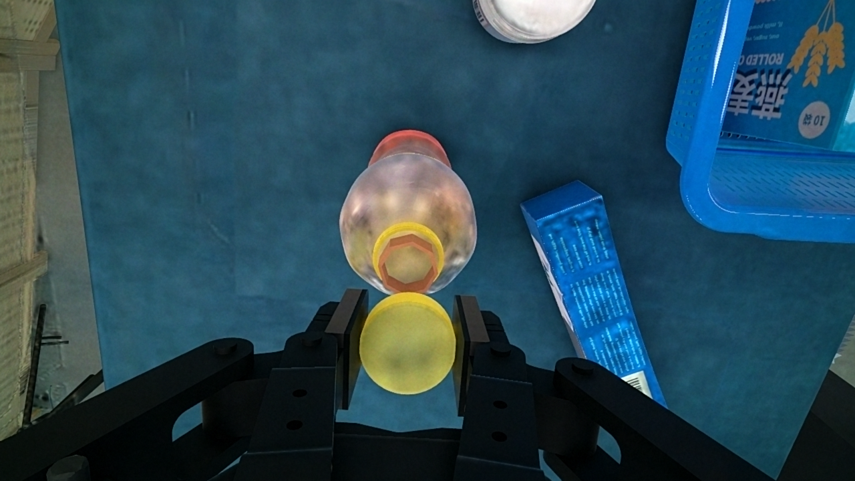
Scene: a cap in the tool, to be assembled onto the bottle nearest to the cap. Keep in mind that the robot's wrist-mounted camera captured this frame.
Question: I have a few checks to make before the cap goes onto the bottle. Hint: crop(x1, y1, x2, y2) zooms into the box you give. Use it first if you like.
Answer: crop(280, 200, 510, 430)
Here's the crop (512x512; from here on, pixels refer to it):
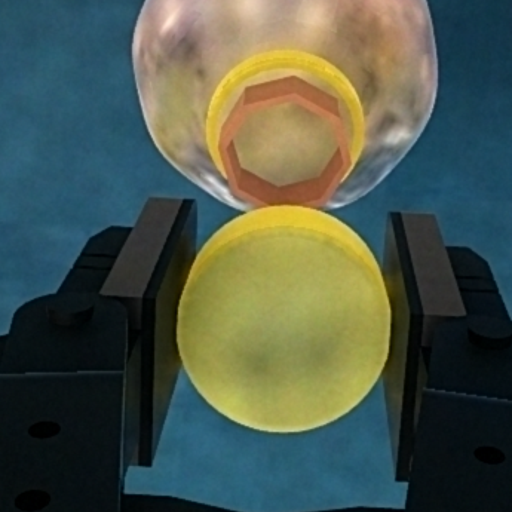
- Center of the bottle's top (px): (284, 156)
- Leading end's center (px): (285, 300)
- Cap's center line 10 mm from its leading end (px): (284, 323)
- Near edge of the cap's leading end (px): (287, 203)
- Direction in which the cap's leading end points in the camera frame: [-0.03, -0.11, 0.99]
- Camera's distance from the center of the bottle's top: 18.8 cm
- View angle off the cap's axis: 18°
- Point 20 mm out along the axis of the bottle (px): (284, 205)
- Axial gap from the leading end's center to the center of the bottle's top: 37.2 mm
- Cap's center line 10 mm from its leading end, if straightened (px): (285, 338)
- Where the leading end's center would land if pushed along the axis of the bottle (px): (286, 192)

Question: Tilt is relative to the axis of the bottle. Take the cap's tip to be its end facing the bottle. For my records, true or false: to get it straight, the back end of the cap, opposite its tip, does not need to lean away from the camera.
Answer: False

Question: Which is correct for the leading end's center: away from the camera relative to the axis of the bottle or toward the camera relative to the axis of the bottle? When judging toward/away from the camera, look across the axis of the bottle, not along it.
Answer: Away

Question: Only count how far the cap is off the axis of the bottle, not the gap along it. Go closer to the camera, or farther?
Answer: Closer.
